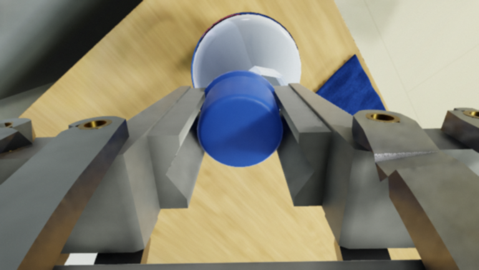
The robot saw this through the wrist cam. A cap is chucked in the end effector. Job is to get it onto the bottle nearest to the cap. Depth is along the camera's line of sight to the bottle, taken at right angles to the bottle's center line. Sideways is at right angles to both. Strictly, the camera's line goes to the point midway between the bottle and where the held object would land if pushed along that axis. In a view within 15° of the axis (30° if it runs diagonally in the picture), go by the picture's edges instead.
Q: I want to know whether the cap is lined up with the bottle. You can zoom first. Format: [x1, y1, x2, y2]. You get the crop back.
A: [140, 0, 360, 220]
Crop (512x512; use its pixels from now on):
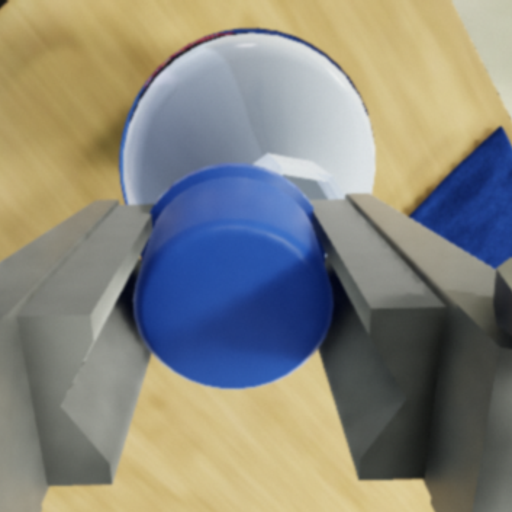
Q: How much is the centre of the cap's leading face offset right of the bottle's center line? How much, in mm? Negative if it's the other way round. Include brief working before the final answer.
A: Leading end at x=233, y=253, bottle at x=293, y=233
Gap along the axis ≈ 14.1 mm
Pushed straight on, it lands at x=226, y=232
Its miss has a component of 58.8 px left
Scale that way ≈ 4.78 px/mm
Offset = 58.8 / 4.78 = 12.3 mm
So: -12.3
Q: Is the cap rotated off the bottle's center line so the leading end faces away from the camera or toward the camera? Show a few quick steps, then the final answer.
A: Leading end at x=233, y=253
20 mm back along its center line: x=233, y=308
If it were straight, that would be at x=245, y=291
The difference has a component of 9.4 px away from the camera
At about 5.96 px/mm, that's 9.4 / 5.96 = 1.6 mm
Its back end leans asin(1.6 / 20) = 5° that way, so its leading end points toward the camera
So: Toward
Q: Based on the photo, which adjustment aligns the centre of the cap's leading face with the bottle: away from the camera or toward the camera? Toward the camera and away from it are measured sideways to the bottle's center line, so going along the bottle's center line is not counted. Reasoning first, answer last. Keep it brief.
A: Leading end at x=233, y=253, bottle at x=293, y=233
Gap along the axis ≈ 14.1 mm
Pushed straight on, it lands at x=226, y=232
Its miss has a component of 31.4 px toward the camera
Scale that way ≈ 4.57 px/mm
Offset = 31.4 / 4.57 = 6.9 mm
So: Away
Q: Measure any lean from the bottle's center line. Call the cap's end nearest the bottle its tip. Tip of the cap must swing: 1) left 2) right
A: 1
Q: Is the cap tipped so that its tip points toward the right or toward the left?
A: Its tip points toward the right.
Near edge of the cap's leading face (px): x=187, y=173
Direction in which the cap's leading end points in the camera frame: [0.00, -0.52, 0.85]
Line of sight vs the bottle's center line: 19 degrees
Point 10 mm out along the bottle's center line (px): x=302, y=246
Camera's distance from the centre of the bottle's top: 12.3 cm
